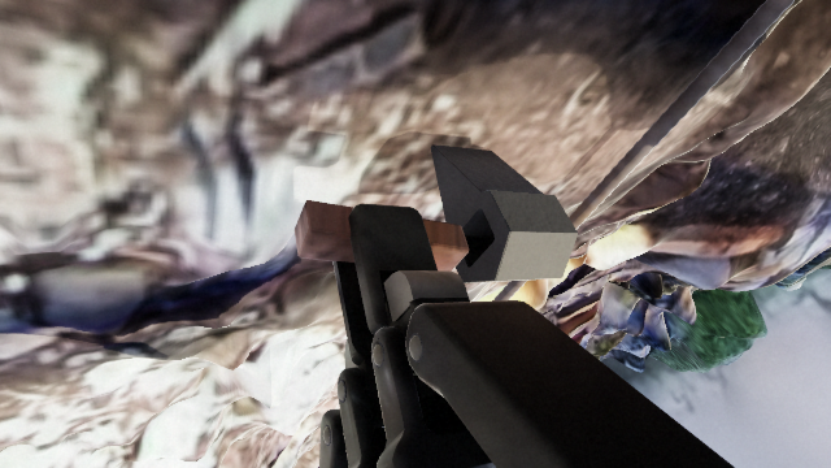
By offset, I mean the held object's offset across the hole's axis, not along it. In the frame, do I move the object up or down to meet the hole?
up
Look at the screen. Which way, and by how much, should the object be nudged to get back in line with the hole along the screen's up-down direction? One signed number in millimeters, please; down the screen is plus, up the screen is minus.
-4.3 mm
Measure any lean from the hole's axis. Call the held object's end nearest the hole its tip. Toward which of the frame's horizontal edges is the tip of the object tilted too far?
Toward the bottom edge
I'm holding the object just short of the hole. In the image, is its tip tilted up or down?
Down
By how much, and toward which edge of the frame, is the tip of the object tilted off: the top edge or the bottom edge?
6° toward the bottom edge
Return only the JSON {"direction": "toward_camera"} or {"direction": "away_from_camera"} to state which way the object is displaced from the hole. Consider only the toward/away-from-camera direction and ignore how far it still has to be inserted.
{"direction": "toward_camera"}
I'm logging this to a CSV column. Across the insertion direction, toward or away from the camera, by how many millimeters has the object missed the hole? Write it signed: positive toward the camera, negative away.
12.9
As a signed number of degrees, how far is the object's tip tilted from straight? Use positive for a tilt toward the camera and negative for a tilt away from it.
+4°
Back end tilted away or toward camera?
away
